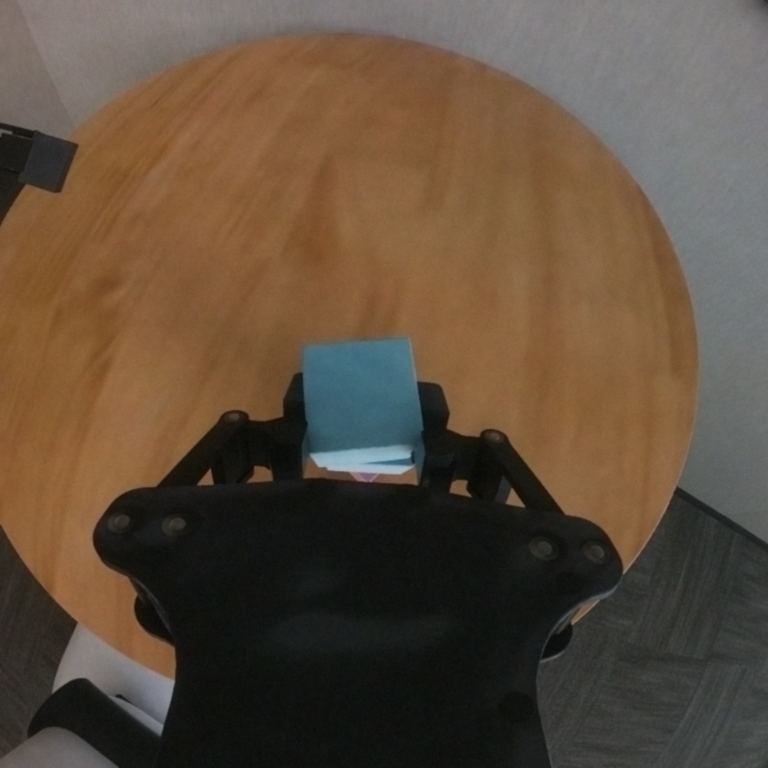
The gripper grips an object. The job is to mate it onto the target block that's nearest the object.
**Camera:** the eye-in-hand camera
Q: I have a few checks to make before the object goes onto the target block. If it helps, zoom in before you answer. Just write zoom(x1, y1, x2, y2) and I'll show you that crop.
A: zoom(240, 320, 430, 510)
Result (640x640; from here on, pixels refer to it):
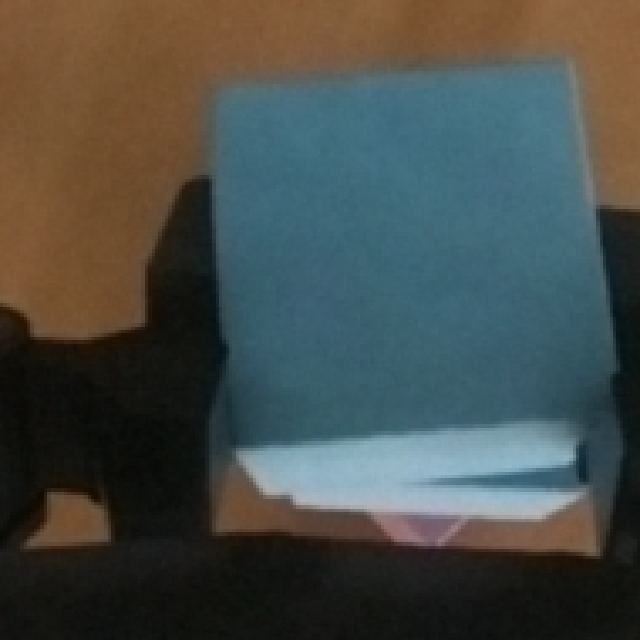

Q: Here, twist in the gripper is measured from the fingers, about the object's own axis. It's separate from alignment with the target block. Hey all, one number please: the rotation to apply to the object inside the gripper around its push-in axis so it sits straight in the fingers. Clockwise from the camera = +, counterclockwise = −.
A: 10.1°

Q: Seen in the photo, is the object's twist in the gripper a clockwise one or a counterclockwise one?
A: It's a counterclockwise twist.

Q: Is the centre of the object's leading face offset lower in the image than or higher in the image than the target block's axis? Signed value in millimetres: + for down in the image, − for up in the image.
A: -0.1

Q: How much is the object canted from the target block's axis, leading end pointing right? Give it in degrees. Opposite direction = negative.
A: 1.8

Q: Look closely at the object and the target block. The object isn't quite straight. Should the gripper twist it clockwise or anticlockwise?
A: clockwise

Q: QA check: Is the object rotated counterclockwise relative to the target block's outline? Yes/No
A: Yes
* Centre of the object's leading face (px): [401, 332]
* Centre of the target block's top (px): [443, 338]
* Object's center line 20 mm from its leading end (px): [405, 278]
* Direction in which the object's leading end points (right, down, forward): [-0.08, 0.31, 0.95]
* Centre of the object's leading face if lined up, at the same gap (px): [444, 334]
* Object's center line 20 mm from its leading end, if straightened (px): [413, 280]
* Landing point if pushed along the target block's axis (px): [400, 336]
